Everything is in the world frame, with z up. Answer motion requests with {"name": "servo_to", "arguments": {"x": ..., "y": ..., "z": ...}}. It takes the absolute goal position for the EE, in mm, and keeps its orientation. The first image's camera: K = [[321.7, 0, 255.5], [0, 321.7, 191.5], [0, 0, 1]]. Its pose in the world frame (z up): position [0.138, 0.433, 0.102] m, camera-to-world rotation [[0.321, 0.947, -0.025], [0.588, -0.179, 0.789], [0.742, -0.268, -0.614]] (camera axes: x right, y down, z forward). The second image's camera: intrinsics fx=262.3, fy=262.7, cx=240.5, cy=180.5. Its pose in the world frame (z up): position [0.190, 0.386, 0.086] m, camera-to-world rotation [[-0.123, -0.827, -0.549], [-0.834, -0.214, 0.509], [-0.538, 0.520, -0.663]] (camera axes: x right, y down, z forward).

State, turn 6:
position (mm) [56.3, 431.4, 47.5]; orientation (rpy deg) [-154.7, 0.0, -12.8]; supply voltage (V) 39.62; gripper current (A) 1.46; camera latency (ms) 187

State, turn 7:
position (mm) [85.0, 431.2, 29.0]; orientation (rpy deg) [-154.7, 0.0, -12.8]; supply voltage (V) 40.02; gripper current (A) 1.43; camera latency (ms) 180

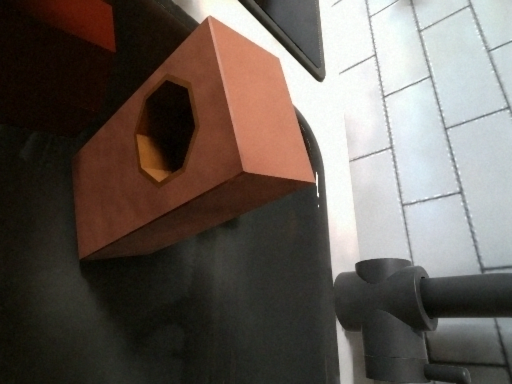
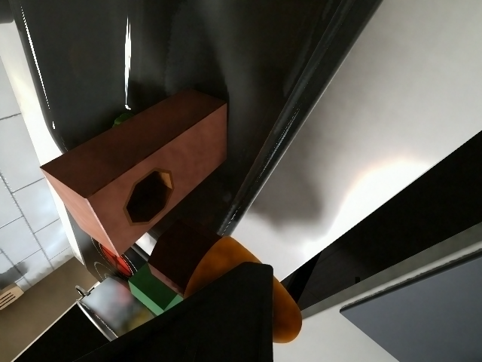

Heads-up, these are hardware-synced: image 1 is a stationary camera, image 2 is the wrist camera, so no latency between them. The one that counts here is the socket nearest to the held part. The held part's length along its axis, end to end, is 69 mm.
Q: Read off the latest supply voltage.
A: 40.02 V

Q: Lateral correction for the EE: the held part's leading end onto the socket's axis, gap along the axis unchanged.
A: {"name": "servo_to", "arguments": {"x": 86.9, "y": 430.7, "z": 13.4}}

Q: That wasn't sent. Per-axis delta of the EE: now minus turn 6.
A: [28.7, -0.2, -18.5]

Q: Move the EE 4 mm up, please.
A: {"name": "servo_to", "arguments": {"x": 85.0, "y": 431.2, "z": 33.0}}
